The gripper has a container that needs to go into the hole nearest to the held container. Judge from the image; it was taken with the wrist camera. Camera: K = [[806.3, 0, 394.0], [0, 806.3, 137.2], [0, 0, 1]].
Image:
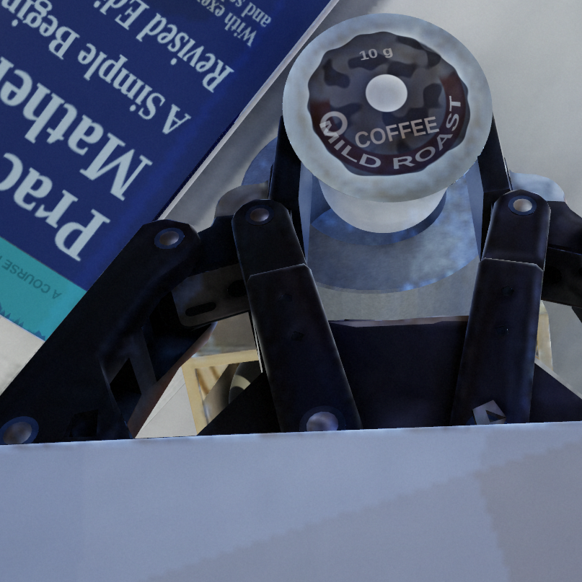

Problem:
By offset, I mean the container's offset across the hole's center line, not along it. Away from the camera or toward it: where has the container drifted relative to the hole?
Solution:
Toward it
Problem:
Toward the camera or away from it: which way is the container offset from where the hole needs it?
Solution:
Toward
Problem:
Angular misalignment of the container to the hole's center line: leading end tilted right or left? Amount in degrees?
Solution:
1 degree left
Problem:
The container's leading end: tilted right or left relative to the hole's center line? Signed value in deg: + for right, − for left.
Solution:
-1
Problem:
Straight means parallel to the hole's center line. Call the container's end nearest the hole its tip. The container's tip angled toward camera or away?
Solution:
away
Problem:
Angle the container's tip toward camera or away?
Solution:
toward
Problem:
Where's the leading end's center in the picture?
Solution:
[383, 172]
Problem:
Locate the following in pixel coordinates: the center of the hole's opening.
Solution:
[371, 188]
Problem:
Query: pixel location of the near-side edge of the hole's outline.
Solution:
[370, 245]
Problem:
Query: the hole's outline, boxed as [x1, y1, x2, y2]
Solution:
[295, 139, 446, 245]
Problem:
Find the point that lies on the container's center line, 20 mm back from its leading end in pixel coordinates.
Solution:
[385, 145]
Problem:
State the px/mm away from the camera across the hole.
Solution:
2.2
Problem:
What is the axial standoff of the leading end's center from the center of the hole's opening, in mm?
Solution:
14.1
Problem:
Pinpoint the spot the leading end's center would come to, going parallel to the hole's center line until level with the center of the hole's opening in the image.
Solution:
[382, 206]
